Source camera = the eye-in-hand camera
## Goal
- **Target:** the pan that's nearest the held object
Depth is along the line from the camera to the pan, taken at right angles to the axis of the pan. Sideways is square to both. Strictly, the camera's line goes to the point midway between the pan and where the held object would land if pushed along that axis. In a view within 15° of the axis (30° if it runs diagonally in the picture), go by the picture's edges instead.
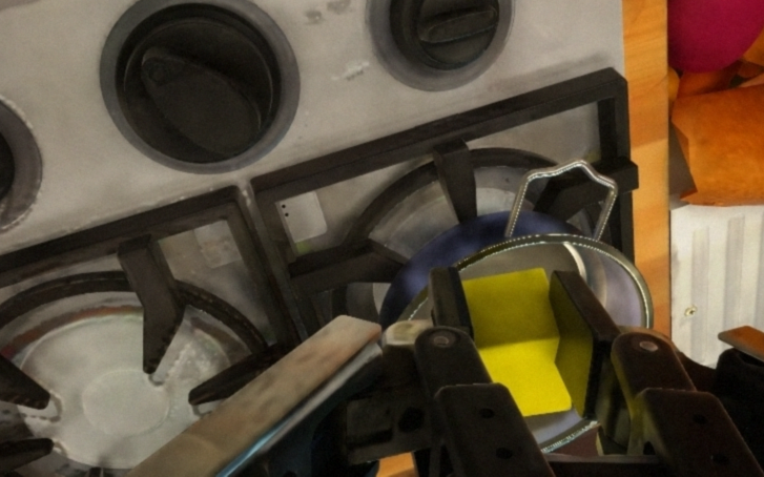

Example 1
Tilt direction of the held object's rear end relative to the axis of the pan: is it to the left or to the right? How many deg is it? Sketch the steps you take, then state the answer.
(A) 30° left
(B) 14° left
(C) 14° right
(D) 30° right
Leading end at (498, 311)
20 mm back along its center line: (509, 360)
If it were straight, that would be at (525, 353)
The difference has a component of 17.5 px to the left
At about 3.63 px/mm, that's 17.5 / 3.63 = 4.8 mm
Its rear end leans asin(4.8 / 20) = 14° that way, so its leading end points to the right
Final answer: B
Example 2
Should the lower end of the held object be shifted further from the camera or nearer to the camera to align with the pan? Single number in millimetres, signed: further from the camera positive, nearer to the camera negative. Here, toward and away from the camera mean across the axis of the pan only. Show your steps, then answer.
Leading end at (498, 311), pan at (521, 362)
Gap along the axis ≈ 9.1 mm
Pushed straight in, it lands at (488, 294)
Its miss has a component of 75.2 px nearer to the camera
Scale that way ≈ 2.25 px/mm
Offset = 75.2 / 2.25 = 33.4 mm
Final answer: 33.4
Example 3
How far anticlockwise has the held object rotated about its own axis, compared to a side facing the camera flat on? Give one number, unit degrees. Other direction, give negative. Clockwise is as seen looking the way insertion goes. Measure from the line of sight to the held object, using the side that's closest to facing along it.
-2
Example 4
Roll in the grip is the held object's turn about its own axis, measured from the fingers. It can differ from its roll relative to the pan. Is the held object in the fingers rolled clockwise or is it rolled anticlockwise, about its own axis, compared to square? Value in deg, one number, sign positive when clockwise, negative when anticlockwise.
-14
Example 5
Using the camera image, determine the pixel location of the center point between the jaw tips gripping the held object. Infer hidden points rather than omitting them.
(502, 297)
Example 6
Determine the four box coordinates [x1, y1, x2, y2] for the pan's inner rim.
[390, 244, 644, 459]
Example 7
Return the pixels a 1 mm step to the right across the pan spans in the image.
2.9
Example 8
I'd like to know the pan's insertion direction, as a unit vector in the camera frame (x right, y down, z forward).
[-0.23, -0.46, 0.86]
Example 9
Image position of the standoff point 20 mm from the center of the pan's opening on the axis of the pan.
(546, 403)
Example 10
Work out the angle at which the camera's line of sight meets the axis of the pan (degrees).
47°
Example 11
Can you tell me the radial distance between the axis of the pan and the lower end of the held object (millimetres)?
33.5 mm
